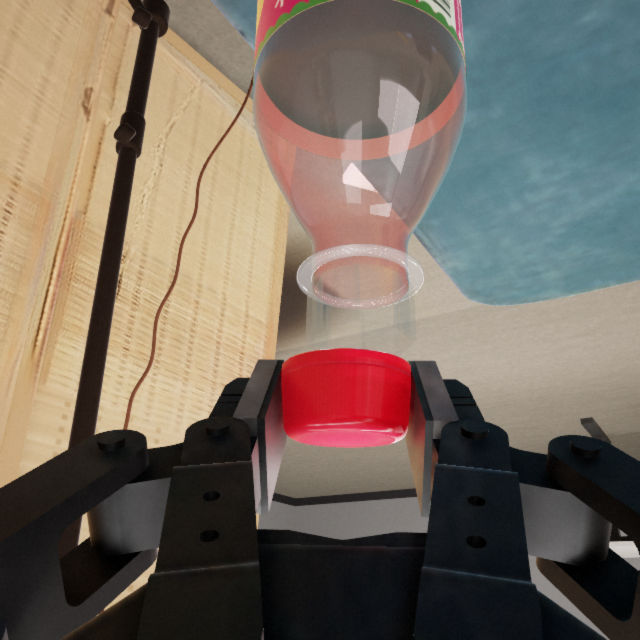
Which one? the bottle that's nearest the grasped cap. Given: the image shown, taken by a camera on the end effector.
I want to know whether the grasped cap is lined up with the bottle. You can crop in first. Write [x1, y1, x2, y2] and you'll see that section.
[220, 270, 440, 490]
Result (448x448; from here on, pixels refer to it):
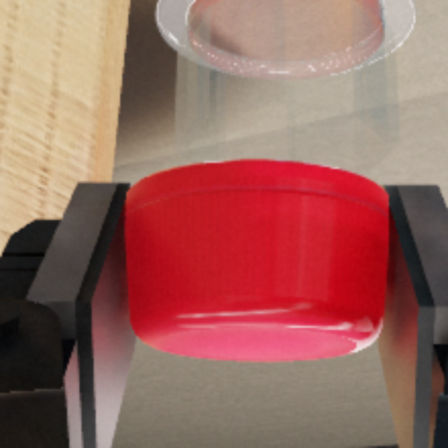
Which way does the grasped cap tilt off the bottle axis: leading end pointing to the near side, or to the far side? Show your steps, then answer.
If it were straight, the grasped cap would be seen about 69° from end-on
It's seen about 74° from end-on
Its rear end leans 74 - 69 = 5° to the far side, so its leading end points to the near side
So: near side
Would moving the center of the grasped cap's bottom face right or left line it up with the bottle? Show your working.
Leading end at (256, 197), bottle at (286, 147)
Gap along the axis ≈ 3.7 mm
Pushed straight on, it lands at (256, 169)
Its miss has a component of 29.5 px left
Scale that way ≈ 8.34 px/mm
Offset = 29.5 / 8.34 = 3.5 mm
So: right
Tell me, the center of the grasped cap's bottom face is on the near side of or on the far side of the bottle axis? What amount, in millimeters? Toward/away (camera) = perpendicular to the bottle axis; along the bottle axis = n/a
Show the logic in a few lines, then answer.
Leading end at (256, 197), bottle at (286, 147)
Gap along the axis ≈ 3.7 mm
Pushed straight on, it lands at (256, 169)
Its miss has a component of 22.2 px to the far side
Scale that way ≈ 3.21 px/mm
Offset = 22.2 / 3.21 = 6.9 mm
So: far side, 6.9 mm
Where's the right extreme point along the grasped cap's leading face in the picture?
(388, 198)
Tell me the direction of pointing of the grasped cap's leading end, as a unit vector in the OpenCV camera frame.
[0.02, -0.94, 0.35]
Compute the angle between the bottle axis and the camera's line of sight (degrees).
67°
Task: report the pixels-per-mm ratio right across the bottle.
8.5
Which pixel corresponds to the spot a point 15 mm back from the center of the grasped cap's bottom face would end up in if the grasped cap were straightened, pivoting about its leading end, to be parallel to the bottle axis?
(256, 318)
